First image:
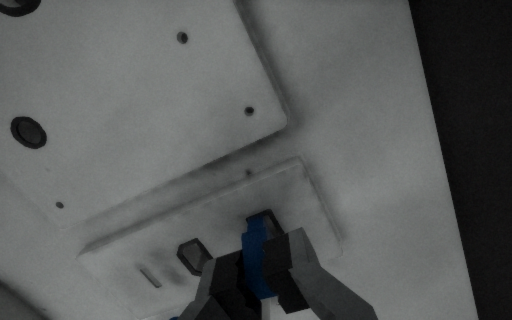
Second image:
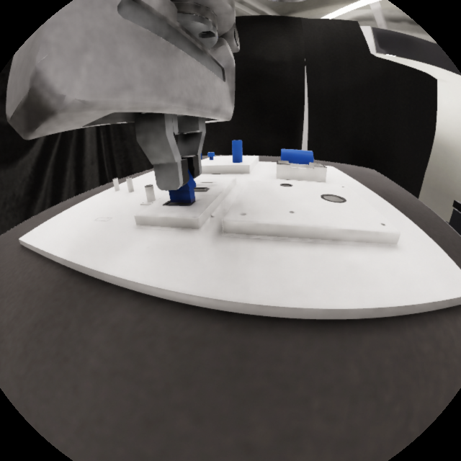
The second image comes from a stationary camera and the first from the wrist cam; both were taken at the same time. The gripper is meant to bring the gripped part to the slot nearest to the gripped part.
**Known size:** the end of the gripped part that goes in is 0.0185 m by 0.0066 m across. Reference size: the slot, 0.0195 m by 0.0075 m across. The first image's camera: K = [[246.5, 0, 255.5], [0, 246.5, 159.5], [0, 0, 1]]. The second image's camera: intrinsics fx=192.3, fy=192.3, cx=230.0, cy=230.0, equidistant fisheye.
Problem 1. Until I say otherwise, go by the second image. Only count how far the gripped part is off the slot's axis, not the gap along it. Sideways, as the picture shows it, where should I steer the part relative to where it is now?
Further left
